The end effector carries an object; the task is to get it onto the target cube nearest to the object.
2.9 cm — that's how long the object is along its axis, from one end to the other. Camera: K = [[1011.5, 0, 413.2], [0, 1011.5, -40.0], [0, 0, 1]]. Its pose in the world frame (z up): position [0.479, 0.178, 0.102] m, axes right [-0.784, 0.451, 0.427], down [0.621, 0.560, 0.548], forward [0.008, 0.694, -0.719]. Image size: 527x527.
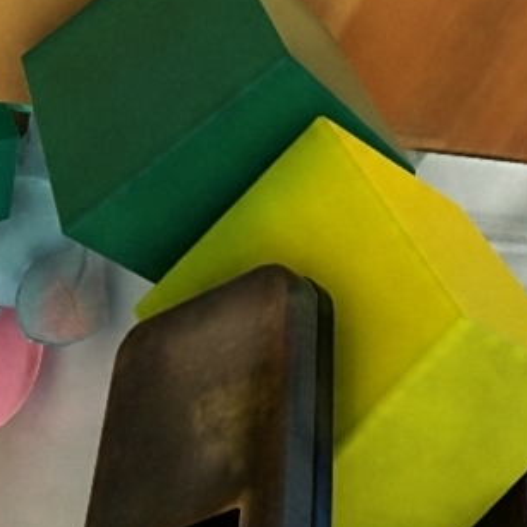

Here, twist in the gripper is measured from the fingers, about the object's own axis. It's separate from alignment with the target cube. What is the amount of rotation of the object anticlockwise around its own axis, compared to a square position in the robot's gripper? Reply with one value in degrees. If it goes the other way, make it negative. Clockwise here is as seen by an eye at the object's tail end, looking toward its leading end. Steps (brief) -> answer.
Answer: Across its leading end, its midline runs from (221, 341) to (395, 161)
Square in the fingers, that would run from (217, 339) to (398, 163)
So it's rolled about 3° anticlockwise
Final answer: +3

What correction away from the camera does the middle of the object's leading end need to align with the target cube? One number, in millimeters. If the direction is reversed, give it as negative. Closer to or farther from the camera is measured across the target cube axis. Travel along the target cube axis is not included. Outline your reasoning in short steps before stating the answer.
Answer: Leading end at (308, 251), target cube at (255, 203)
Gap along the axis ≈ 1.9 mm
Pushed straight on, it lands at (302, 239)
Its miss has a component of 53.2 px further from the camera
Scale that way ≈ 5.51 px/mm
Offset = 53.2 / 5.51 = 9.7 mm
Final answer: -9.7

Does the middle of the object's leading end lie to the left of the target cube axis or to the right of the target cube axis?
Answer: Right

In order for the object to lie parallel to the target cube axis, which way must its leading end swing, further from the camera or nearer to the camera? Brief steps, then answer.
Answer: If it were straight, the object would be seen about 55° from end-on
It's seen about 52° from end-on
Its tail end leans 55 - 52 = 3° nearer to the camera, so its leading end points further from the camera
Final answer: Nearer

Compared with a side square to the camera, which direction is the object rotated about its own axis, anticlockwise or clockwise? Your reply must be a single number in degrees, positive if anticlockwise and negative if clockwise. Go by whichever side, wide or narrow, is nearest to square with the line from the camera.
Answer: +21

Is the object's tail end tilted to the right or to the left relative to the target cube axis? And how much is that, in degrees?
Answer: Right, 4°

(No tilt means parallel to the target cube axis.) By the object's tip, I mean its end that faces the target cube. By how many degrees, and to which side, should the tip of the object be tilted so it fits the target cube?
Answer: 4° to the right

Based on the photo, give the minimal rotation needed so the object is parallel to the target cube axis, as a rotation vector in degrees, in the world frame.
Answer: [-1, 5, 0]

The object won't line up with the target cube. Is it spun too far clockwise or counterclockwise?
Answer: It's spun 6° too far counterclockwise.

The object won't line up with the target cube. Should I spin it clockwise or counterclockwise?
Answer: Spin it 6° clockwise.

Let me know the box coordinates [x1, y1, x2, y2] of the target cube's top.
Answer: [57, 53, 421, 327]

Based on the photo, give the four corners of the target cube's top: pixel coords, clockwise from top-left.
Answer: (57, 237), (289, 53), (421, 175), (227, 327)

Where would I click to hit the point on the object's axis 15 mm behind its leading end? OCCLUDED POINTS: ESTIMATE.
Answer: (367, 352)

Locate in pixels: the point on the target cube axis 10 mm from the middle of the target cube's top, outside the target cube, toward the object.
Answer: (286, 274)

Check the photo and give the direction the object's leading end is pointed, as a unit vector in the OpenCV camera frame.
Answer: [-0.48, -0.48, 0.73]
